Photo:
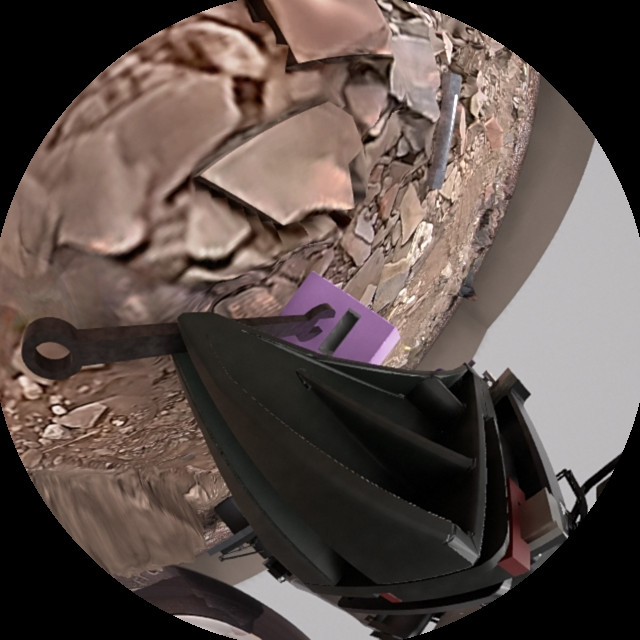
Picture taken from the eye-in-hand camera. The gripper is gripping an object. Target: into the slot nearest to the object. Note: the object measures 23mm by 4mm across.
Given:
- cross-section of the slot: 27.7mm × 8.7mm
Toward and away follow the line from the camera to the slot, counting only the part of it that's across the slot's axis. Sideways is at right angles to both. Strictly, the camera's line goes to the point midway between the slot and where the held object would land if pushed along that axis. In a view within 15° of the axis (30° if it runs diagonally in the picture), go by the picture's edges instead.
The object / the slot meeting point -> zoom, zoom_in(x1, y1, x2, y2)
zoom_in(220, 210, 380, 370)
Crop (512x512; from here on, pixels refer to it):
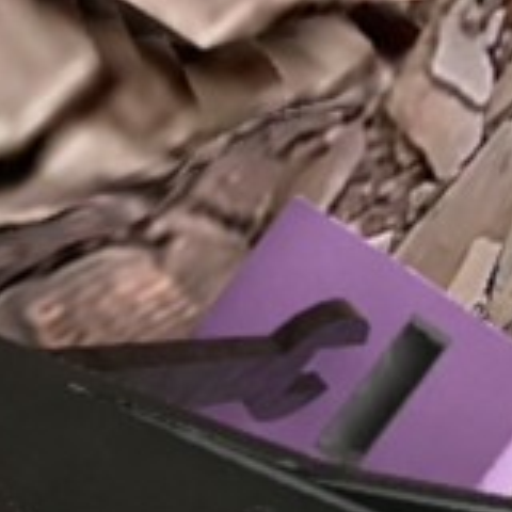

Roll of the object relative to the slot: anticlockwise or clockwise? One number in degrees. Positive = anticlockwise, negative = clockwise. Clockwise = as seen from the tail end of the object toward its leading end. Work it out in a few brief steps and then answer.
Across its leading end, its midline runs from (332, 349) to (347, 366)
Matched to the slot, that would run from (331, 351) to (348, 365)
So it's rolled about 11° clockwise
Final answer: -11

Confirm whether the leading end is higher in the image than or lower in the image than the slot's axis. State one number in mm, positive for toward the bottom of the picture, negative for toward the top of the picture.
-1.7

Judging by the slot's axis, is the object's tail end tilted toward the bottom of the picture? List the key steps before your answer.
Leading end at (339, 358)
30 mm back along its center line: (216, 372)
If it were straight, that would be at (252, 305)
The difference has a component of 76.2 px toward the bottom of the picture
At about 7.71 px/mm, that's 76.2 / 7.71 = 9.9 mm
Its tail end leans asin(9.9 / 30) = 19° that way, so its leading end points toward the top of the picture
Final answer: Yes

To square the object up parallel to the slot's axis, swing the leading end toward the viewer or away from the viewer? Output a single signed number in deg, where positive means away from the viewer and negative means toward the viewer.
1

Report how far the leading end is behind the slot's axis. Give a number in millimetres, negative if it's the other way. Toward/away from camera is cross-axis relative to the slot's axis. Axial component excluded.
3.6

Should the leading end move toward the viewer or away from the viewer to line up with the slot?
Toward

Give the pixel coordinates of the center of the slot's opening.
(381, 394)

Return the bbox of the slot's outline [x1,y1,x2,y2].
[319, 320, 446, 469]

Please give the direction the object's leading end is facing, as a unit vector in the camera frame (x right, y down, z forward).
[0.56, -0.05, 0.83]

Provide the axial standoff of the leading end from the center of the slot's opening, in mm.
15.2

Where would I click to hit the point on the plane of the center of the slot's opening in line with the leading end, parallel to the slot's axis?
(370, 377)

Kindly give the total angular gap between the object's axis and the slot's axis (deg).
19
